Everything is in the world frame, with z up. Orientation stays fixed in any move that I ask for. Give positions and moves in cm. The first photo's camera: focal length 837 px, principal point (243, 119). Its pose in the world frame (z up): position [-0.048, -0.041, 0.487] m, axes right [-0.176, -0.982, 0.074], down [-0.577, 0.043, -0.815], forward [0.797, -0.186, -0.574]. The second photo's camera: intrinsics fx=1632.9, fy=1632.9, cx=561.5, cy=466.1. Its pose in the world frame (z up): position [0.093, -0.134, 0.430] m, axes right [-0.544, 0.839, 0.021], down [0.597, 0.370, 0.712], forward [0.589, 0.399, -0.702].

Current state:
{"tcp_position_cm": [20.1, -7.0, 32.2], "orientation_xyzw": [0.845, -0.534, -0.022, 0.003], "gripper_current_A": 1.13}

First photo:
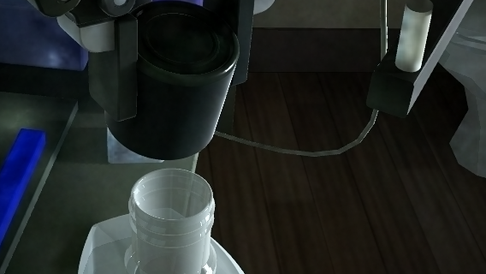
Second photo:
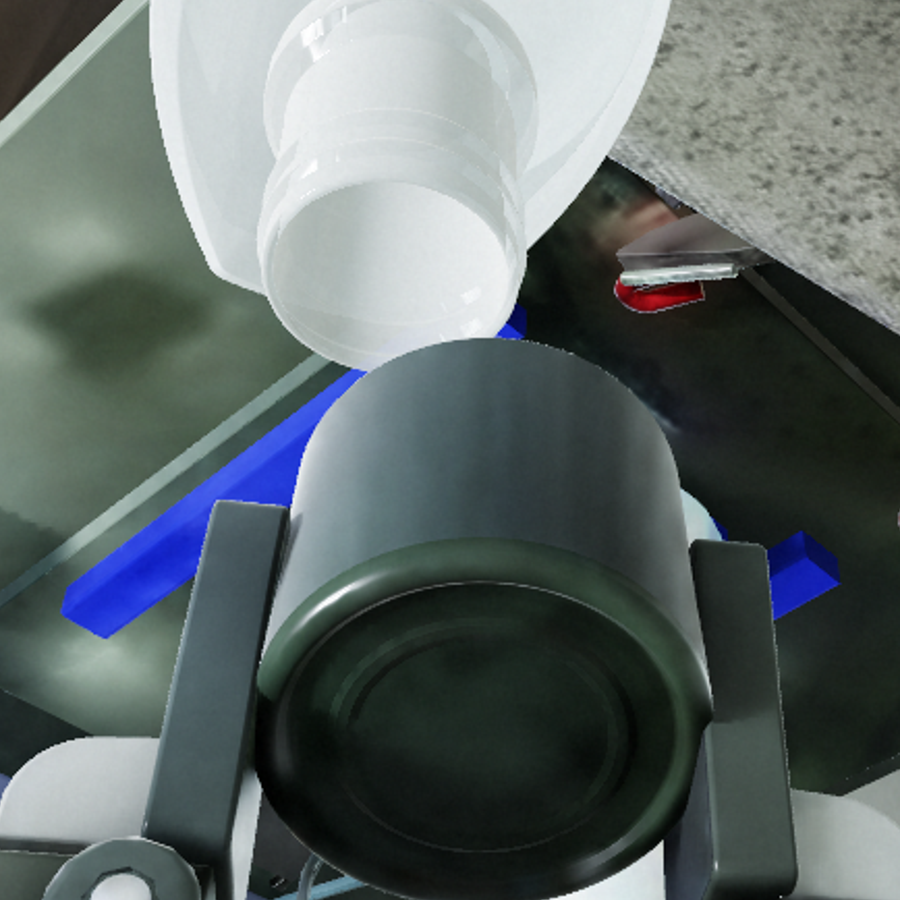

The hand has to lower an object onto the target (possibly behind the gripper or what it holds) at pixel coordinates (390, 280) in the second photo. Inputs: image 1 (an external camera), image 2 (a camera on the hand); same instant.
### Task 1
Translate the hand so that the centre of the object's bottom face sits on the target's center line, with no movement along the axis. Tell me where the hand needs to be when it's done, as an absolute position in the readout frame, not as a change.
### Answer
[21.6, -7.7, 32.2]
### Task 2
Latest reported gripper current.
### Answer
1.13 A
